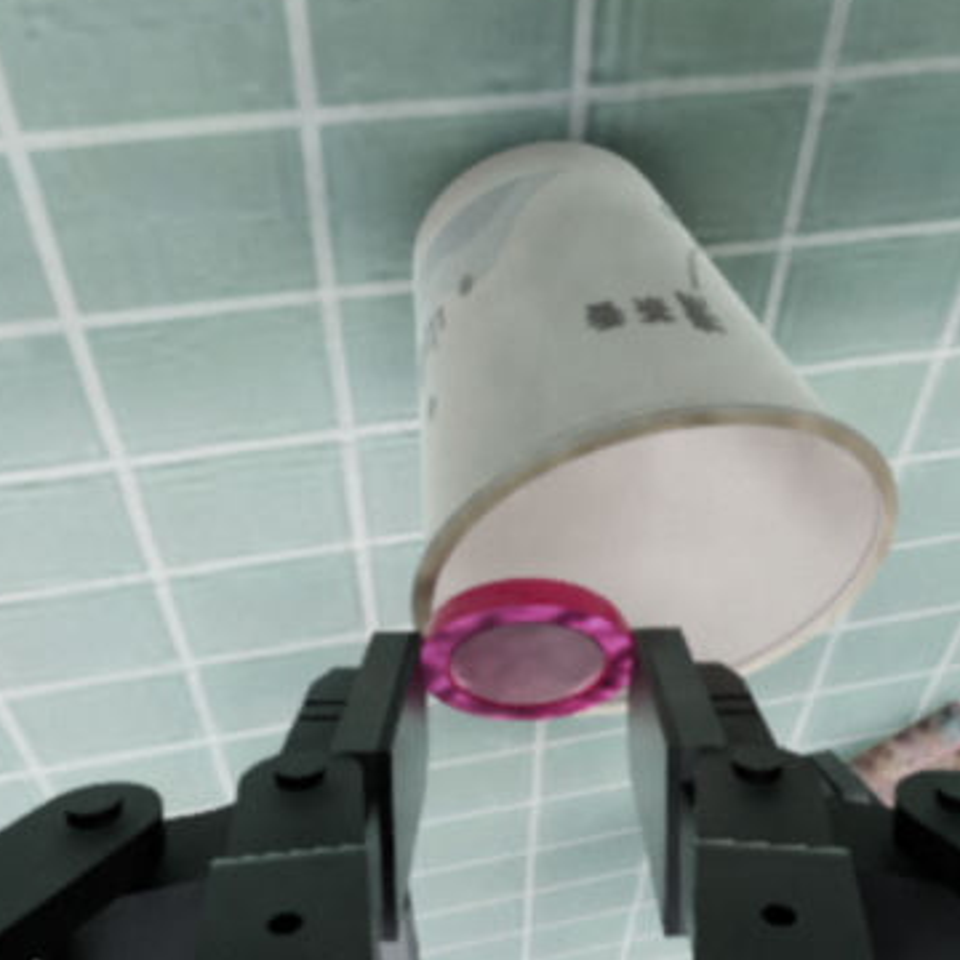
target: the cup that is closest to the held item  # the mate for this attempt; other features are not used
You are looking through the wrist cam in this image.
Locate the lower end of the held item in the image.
[526, 629]
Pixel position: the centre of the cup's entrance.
[663, 582]
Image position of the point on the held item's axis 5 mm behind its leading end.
[527, 661]
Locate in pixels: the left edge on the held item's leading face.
[429, 643]
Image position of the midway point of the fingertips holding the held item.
[527, 716]
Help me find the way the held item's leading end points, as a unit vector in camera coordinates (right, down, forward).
[-0.02, -0.70, 0.71]
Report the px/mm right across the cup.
6.8
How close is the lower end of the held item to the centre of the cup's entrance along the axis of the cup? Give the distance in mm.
5.5 mm
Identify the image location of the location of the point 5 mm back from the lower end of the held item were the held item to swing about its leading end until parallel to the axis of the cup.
[534, 660]
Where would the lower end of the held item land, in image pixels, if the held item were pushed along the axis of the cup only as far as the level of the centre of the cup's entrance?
[518, 597]
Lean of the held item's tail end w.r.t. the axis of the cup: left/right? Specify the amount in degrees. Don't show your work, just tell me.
left, 11°
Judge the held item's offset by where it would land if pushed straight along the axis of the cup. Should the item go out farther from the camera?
Yes
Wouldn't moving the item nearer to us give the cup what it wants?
No
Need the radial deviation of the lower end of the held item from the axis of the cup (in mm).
22.0 mm
